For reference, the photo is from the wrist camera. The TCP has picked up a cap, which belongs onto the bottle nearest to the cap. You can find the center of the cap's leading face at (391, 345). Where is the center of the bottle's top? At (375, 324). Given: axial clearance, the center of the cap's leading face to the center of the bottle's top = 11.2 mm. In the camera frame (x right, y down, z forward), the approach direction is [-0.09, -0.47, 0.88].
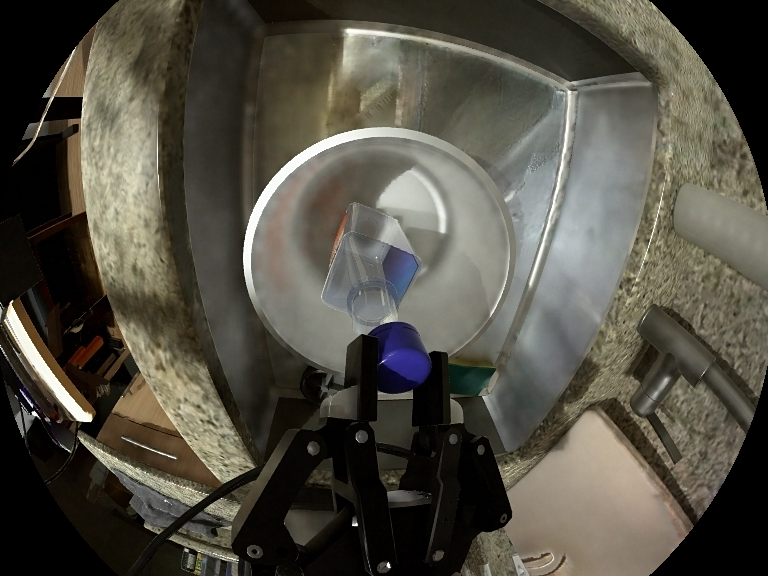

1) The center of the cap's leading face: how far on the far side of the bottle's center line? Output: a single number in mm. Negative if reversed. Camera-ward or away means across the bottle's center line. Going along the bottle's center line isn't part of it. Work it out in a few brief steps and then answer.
Leading end at (391, 345), bottle at (375, 324)
Gap along the axis ≈ 11.2 mm
Pushed straight on, it lands at (389, 332)
Its miss has a component of 10.7 px farther from the camera
Scale that way ≈ 1.45 px/mm
Offset = 10.7 / 1.45 = 7.4 mm
Answer: +7.4
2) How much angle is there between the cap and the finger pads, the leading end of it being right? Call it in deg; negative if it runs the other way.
0
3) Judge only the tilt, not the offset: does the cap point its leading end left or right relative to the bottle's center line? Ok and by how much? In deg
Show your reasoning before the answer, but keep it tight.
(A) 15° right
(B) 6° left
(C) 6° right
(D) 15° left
Leading end at (391, 345)
20 mm back along its center line: (400, 373)
If it were straight, that would be at (396, 372)
The difference has a component of 4.5 px right
At about 2.14 px/mm, that's 4.5 / 2.14 = 2.1 mm
Its rear end leans asin(2.1 / 20) = 6° that way, so its leading end points left
Answer: B
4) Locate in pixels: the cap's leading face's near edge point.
(389, 322)
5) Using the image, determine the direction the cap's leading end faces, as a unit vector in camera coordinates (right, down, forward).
[-0.20, -0.49, 0.85]
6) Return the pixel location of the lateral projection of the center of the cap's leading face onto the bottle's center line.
(376, 336)
